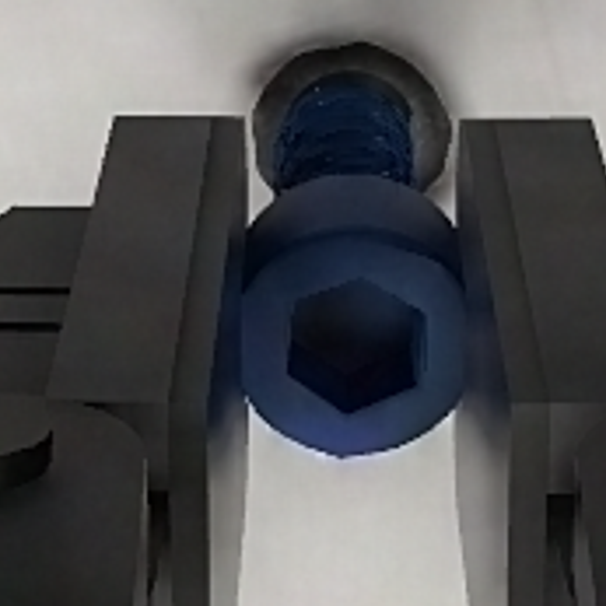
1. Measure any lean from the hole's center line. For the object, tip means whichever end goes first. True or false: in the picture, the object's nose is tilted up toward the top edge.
True
